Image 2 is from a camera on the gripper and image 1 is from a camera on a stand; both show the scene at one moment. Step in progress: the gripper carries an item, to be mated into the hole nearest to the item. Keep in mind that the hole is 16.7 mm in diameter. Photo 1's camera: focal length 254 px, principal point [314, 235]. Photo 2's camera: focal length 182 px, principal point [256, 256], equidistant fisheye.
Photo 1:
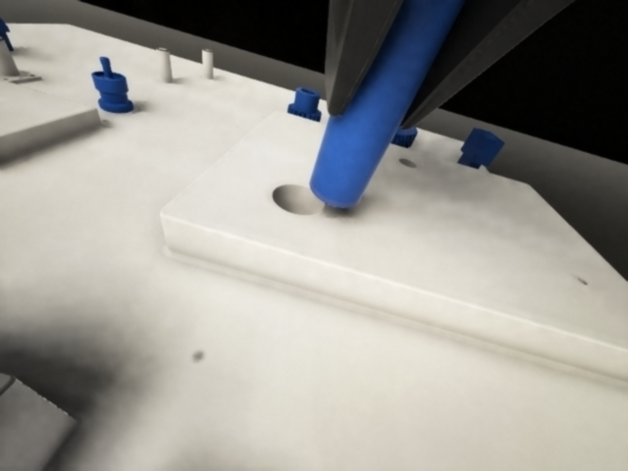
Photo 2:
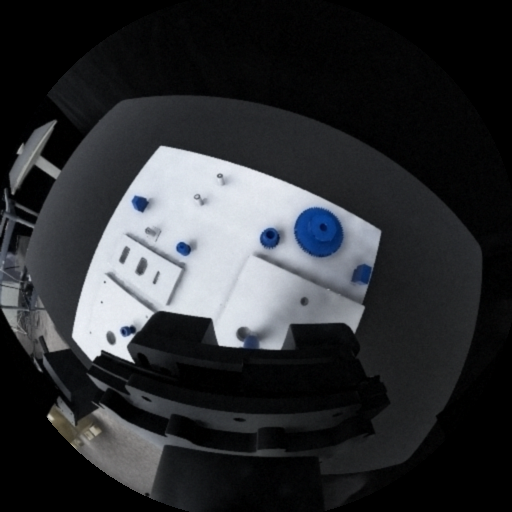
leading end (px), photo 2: [251, 342]
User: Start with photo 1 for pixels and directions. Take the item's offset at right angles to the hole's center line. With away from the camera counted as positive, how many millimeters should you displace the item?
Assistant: 2.7 mm
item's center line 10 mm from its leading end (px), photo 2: [251, 346]
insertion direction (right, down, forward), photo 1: [-0.22, 0.73, 0.65]
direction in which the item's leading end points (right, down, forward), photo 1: [-0.25, 0.63, 0.74]
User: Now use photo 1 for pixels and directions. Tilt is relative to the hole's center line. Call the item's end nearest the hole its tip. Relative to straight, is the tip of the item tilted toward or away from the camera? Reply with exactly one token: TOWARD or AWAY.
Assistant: AWAY
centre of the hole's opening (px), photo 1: [299, 198]
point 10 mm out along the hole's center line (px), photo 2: [243, 336]
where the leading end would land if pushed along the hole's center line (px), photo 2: [251, 340]
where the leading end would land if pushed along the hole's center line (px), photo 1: [328, 211]
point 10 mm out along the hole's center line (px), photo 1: [305, 170]
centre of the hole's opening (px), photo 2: [244, 334]
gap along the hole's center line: 7.9 mm
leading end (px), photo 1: [335, 189]
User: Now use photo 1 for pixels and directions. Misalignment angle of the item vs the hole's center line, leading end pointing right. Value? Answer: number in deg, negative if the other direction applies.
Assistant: -3
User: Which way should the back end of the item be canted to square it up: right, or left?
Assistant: It should be canted left.
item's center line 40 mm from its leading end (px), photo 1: [404, 19]
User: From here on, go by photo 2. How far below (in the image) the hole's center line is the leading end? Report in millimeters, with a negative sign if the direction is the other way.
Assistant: 6.4
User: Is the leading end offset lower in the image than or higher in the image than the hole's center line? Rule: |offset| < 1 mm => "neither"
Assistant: lower
